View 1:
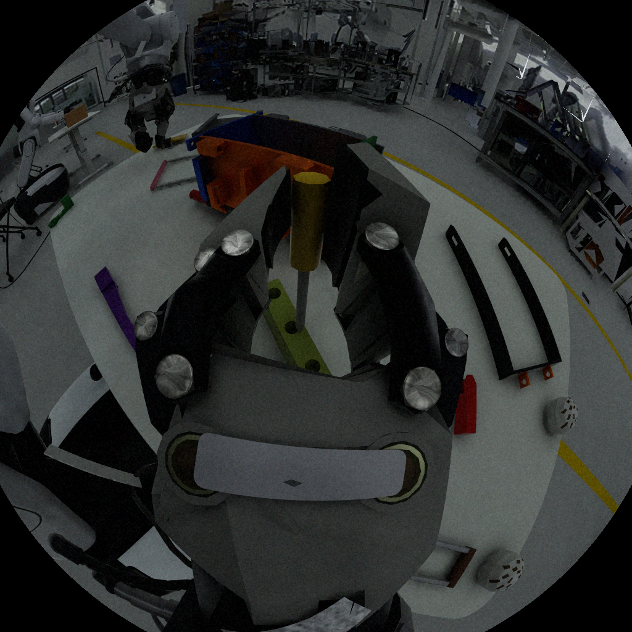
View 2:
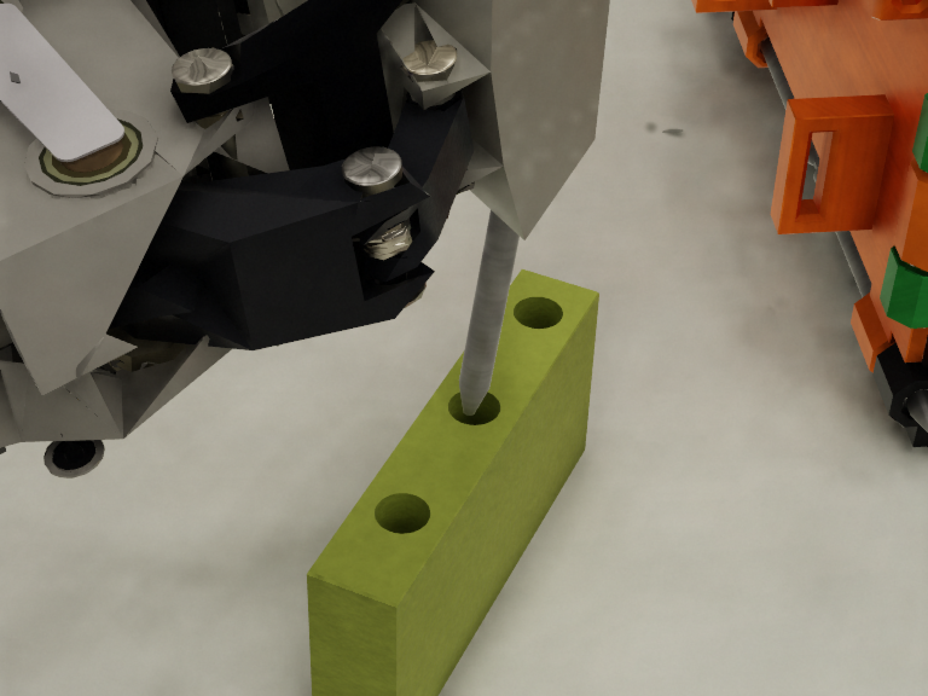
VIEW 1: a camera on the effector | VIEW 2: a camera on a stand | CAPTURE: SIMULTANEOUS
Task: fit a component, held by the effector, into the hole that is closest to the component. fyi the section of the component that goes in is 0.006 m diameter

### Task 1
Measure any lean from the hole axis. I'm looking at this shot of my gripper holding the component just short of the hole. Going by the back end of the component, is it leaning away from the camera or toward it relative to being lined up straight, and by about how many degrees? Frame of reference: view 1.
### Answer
Away from the camera, 9°

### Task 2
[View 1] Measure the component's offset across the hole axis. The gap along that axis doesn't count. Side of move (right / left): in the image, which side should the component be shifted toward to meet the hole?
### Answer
Left

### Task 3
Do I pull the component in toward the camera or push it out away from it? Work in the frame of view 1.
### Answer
Push it out away from the camera, 6 mm.

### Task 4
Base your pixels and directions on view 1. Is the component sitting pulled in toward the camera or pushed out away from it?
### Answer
Pulled in toward the camera, 6 mm.
